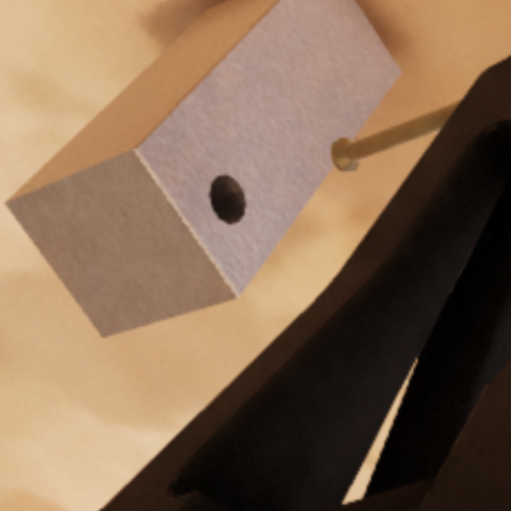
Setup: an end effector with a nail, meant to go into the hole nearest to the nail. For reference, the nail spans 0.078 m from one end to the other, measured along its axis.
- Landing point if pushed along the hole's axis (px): (228, 197)
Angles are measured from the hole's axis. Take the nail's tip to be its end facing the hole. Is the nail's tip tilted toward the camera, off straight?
No.
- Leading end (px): (341, 156)
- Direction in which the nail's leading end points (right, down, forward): [-0.64, 0.36, 0.68]
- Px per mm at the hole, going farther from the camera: 4.8
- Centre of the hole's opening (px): (227, 199)
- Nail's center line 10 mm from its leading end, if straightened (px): (398, 136)
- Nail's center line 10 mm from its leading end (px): (391, 137)
